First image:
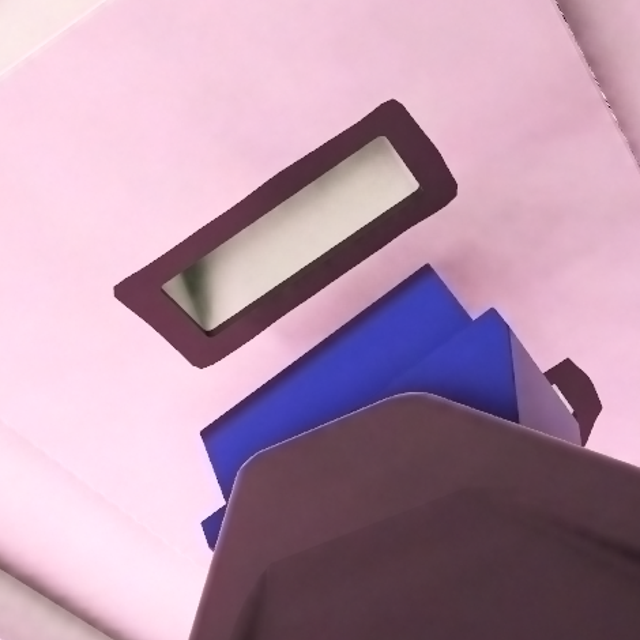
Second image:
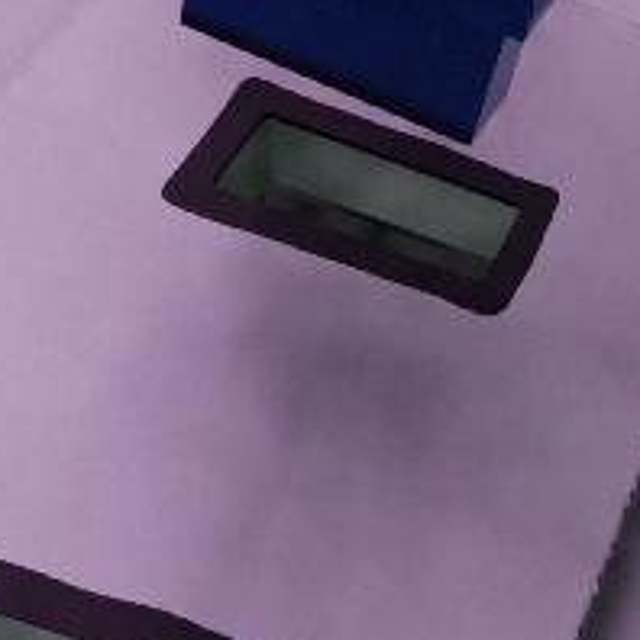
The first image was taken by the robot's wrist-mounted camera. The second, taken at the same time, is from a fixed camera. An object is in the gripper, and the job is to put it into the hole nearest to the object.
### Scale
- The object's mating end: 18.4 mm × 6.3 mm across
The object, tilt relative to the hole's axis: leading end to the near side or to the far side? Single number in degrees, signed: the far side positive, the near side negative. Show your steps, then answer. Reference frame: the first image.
If it were straight, the object would be seen about 50° from end-on
It's seen about 35° from end-on
Its tail end leans 50 - 35 = 15° to the near side, so its leading end points to the far side
Answer: 15
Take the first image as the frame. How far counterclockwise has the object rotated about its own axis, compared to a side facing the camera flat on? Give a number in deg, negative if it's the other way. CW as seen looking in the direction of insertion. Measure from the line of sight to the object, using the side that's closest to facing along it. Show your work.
Across its leading end, its midline runs from [226, 461] to [451, 294]
Square to the camera, that would run from [215, 448] to [460, 309]
So it's rolled about 8° counterclockwise
Answer: 8
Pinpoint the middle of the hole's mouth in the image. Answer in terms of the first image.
[294, 239]
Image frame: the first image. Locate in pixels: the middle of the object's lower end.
[338, 378]
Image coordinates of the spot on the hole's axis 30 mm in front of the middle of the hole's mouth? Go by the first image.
[465, 563]
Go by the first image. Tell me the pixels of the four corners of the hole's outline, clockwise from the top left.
[156, 288], [383, 131], [426, 192], [210, 340]
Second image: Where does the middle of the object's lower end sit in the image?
[350, 60]
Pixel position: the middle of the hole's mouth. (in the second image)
[371, 194]
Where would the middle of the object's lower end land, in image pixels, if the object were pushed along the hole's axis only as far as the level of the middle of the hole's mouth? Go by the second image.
[351, 183]
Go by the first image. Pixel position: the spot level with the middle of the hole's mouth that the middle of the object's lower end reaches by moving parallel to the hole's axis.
[273, 250]
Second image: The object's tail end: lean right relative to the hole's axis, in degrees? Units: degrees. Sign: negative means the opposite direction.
10
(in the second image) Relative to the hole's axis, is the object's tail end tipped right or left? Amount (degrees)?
Right, 10°
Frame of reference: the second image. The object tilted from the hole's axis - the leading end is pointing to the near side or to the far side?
Near side
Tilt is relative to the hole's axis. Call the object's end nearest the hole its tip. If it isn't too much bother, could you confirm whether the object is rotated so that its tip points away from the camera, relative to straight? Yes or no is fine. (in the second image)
No
